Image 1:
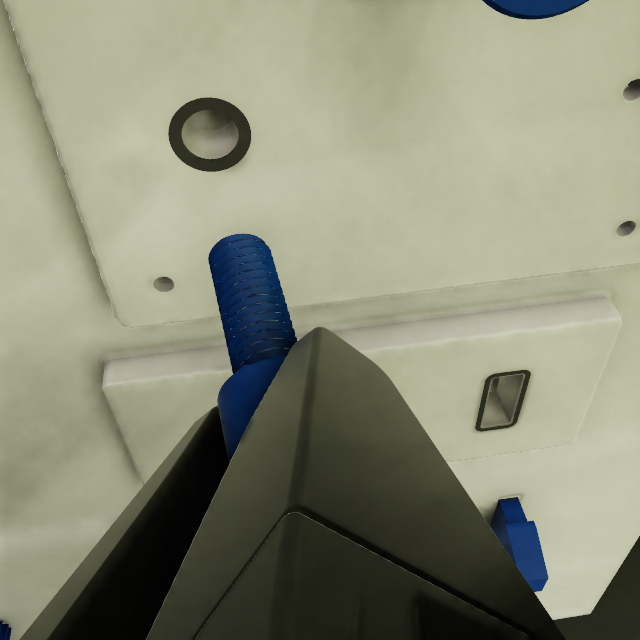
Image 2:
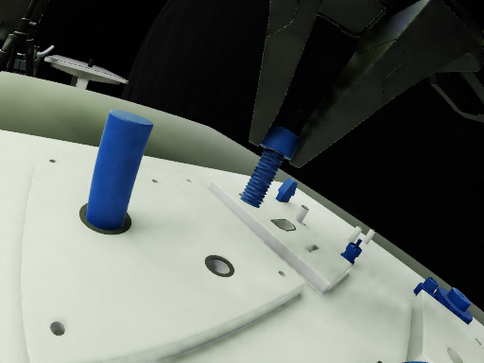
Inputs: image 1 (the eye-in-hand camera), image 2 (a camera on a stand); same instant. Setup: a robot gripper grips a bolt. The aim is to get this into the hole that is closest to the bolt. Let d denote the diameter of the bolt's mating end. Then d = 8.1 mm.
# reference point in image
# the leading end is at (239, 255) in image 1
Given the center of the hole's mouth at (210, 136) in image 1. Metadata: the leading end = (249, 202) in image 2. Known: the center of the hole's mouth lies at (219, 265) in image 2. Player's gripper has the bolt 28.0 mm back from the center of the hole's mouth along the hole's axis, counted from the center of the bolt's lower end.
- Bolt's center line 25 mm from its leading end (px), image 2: (280, 140)
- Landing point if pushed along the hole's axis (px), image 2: (219, 260)
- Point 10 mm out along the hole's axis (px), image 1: (212, 170)
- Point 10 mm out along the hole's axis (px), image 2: (229, 246)
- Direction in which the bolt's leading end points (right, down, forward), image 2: [-0.45, 0.89, 0.07]
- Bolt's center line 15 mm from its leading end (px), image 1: (263, 349)

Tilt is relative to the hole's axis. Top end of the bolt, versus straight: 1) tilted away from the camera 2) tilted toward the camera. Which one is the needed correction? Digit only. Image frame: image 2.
2

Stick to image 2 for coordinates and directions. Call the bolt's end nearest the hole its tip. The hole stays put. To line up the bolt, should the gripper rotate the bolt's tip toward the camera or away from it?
Rotate the tip 11° away from the camera.
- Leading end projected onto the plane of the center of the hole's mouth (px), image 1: (229, 144)

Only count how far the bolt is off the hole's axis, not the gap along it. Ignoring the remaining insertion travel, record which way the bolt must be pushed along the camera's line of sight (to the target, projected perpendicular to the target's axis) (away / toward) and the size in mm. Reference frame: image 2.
Toward, 3.1 mm

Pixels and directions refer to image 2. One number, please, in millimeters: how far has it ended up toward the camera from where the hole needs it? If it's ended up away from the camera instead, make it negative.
-3.1 mm
